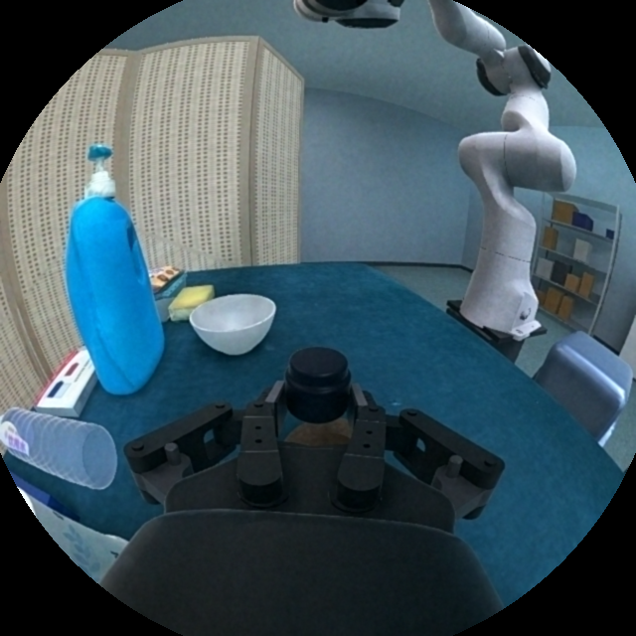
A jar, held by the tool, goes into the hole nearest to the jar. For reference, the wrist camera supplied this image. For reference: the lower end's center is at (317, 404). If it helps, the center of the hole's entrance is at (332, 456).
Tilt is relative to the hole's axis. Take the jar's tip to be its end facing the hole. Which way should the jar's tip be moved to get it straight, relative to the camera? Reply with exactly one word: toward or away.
away
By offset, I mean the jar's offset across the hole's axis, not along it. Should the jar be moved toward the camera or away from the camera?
toward the camera
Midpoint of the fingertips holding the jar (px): (317, 399)
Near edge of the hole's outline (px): (331, 481)
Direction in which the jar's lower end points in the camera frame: [-0.03, 0.94, 0.33]
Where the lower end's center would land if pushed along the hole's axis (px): (316, 433)
